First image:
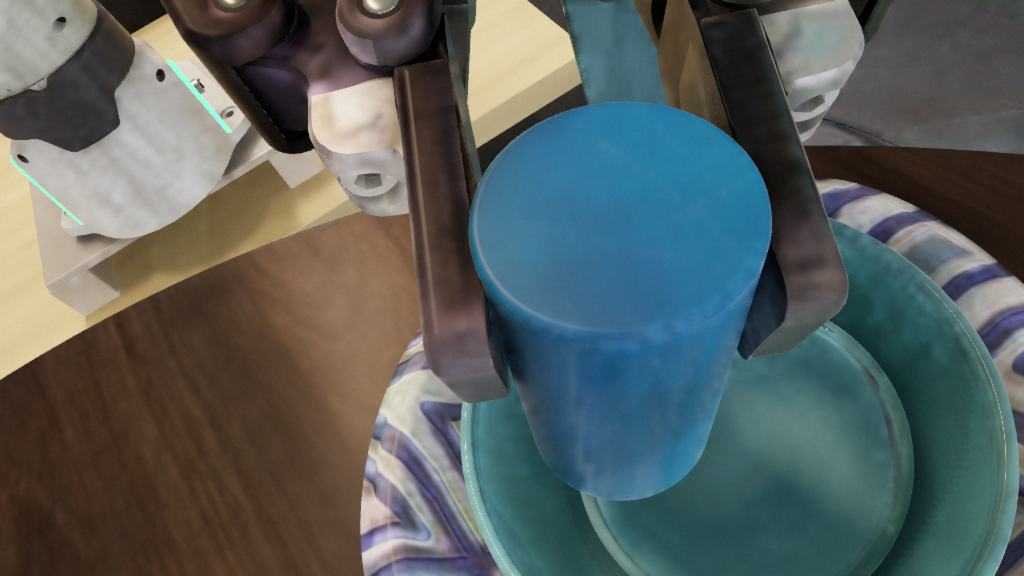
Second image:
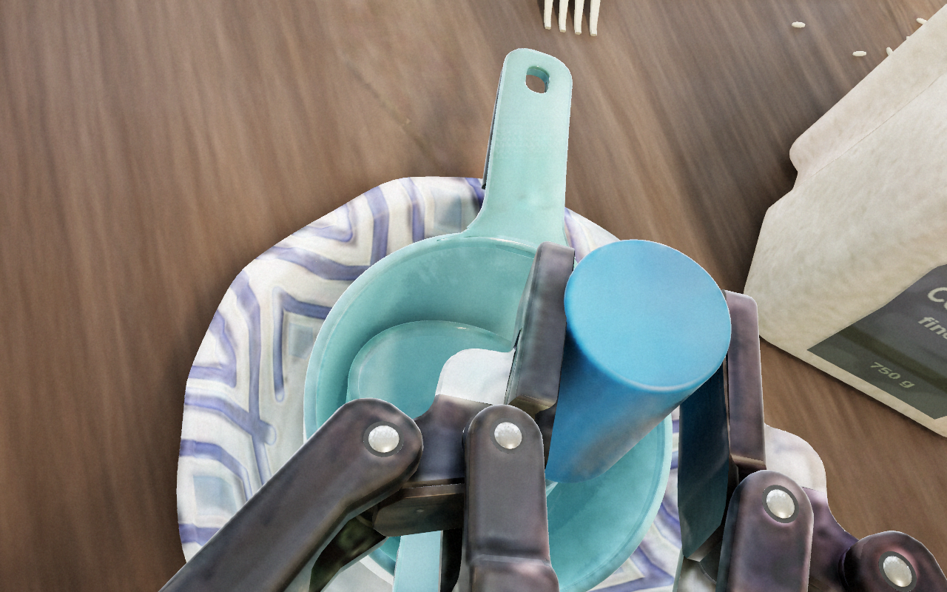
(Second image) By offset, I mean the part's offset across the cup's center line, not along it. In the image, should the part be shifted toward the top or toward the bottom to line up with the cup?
Toward the top
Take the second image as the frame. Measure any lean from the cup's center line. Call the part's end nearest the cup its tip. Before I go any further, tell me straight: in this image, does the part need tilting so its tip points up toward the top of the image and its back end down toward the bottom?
Yes
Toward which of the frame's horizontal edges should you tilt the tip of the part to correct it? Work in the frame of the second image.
Toward the top edge
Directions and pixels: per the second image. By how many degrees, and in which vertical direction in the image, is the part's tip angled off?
5° down
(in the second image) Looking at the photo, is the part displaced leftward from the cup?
No
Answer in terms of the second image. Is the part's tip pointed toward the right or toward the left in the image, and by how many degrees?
Toward the right, 5°
